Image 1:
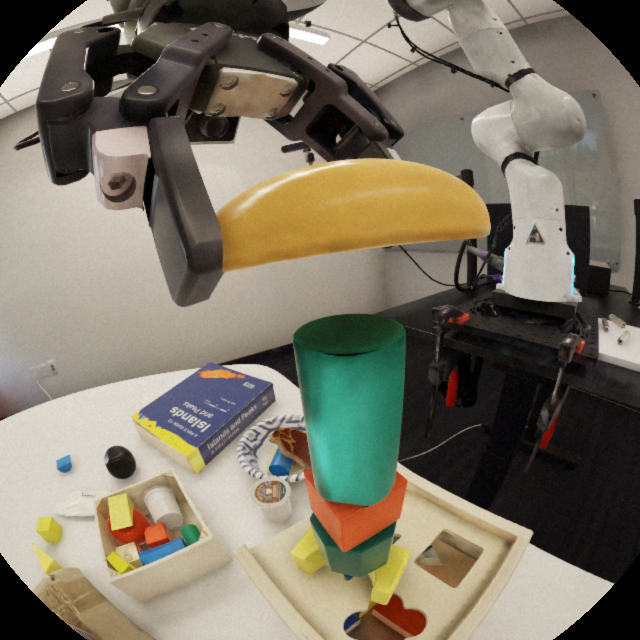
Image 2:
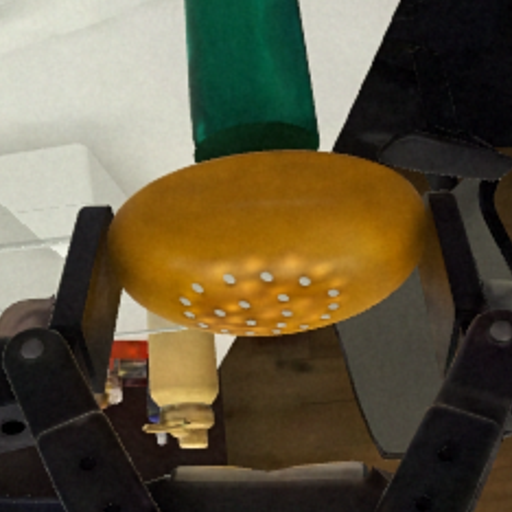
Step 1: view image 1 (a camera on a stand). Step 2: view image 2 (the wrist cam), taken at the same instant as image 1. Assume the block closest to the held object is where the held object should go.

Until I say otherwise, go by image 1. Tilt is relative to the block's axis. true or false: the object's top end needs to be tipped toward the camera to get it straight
true

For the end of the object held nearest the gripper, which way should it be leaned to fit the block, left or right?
right

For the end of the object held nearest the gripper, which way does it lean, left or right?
left
